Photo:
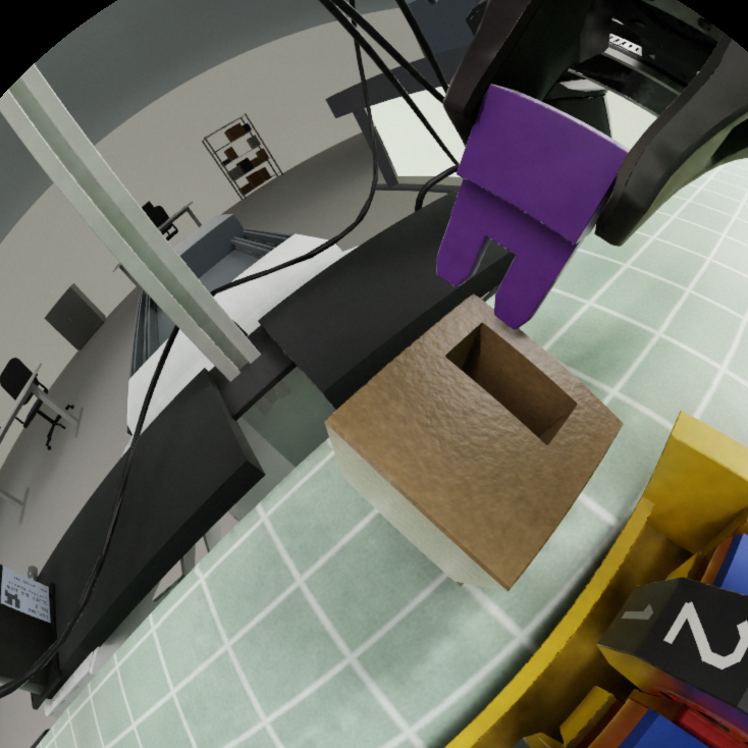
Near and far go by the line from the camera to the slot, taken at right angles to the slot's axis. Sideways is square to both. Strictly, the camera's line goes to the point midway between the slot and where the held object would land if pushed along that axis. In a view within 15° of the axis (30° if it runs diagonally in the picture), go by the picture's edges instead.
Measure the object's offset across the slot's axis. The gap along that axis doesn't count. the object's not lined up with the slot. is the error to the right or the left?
to the left
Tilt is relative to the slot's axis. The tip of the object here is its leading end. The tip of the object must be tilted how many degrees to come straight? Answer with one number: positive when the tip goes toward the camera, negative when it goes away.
-12°
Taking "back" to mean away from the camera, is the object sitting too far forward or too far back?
too far back
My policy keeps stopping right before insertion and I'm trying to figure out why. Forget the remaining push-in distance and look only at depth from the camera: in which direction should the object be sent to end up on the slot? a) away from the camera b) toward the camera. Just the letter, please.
b
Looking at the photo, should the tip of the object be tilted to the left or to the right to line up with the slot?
To the right.
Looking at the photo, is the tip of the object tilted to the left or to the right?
To the left.
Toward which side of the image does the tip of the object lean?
Left
